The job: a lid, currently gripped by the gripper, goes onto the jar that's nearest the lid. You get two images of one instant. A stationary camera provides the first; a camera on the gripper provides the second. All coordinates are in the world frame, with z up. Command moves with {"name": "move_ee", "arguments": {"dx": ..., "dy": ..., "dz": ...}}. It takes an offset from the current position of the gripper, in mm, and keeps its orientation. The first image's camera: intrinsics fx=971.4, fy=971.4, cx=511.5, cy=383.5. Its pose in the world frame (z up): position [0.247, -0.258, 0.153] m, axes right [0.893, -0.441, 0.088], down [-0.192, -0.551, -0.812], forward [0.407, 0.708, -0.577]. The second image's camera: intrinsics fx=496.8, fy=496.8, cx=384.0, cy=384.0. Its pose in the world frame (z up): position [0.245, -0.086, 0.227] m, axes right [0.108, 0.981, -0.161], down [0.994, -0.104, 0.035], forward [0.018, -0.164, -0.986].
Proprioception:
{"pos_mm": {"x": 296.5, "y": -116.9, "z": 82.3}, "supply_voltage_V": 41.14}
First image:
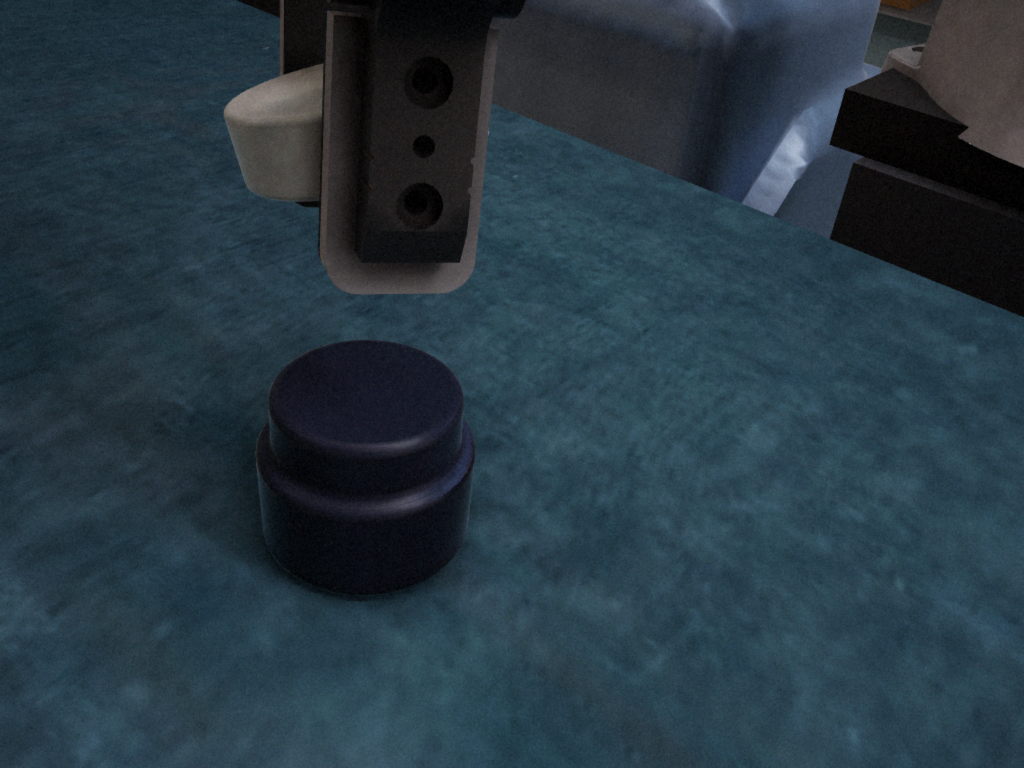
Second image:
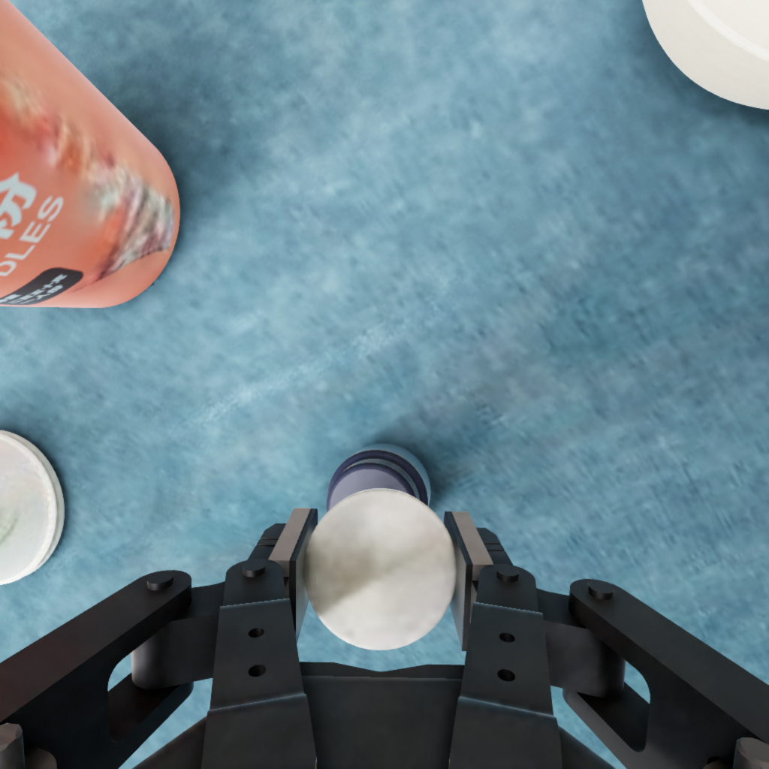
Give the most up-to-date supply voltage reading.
41.14 V
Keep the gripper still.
{"name": "move_ee", "arguments": {"dx": 0.0, "dy": 0.0, "dz": 0.0}}
